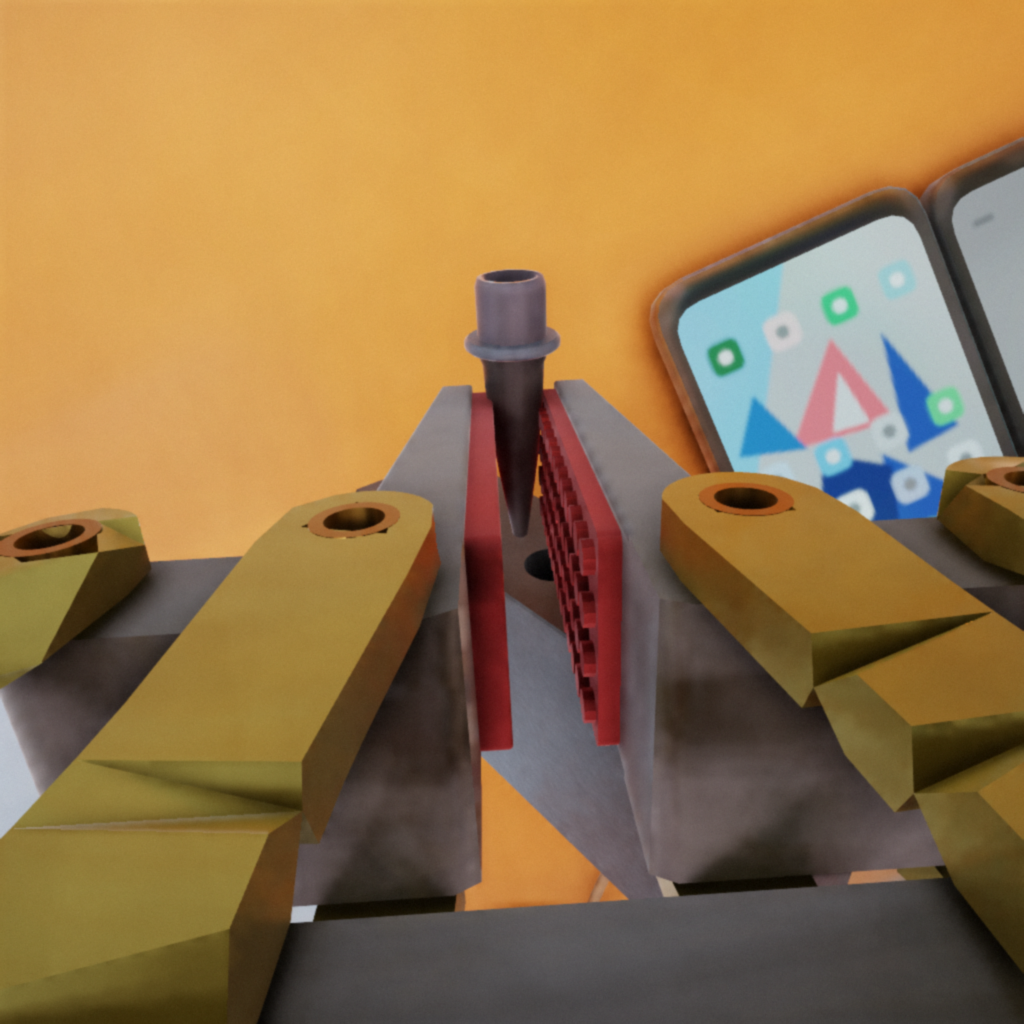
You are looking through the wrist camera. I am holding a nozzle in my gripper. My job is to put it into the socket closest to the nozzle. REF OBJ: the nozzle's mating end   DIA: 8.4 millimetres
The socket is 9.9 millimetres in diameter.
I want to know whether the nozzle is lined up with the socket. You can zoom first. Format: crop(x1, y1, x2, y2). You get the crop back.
crop(330, 310, 680, 660)
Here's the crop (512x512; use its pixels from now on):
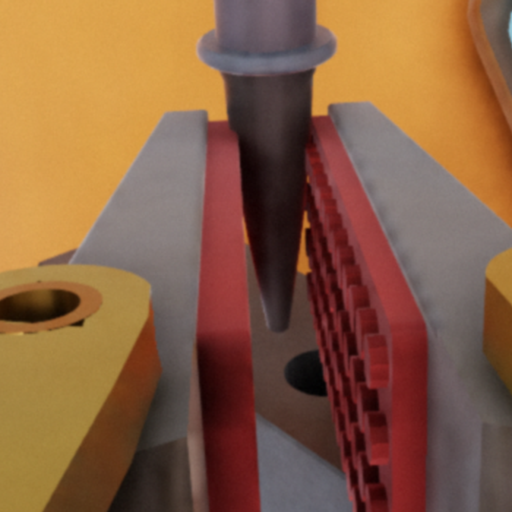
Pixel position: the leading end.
[278, 329]
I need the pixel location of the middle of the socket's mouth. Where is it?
[325, 372]
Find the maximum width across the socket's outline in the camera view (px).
82 px
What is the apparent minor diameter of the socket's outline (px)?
47 px
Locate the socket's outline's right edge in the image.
[366, 371]
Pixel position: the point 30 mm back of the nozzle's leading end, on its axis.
[267, 72]
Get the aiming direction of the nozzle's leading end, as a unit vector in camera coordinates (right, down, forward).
[0.04, 0.86, 0.51]
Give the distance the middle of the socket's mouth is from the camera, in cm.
12.4 cm
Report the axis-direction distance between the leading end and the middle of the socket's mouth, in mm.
8.7 mm
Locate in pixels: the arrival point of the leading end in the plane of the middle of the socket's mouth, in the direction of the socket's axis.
[280, 391]
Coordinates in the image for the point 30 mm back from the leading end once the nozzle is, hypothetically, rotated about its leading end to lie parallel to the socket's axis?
[271, 72]
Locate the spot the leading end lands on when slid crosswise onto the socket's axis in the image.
[325, 310]
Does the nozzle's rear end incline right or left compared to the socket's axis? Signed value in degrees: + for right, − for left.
-1
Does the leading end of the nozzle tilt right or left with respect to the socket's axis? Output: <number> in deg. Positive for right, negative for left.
+1
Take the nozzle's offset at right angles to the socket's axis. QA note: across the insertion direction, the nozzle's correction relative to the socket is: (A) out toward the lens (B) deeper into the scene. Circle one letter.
B
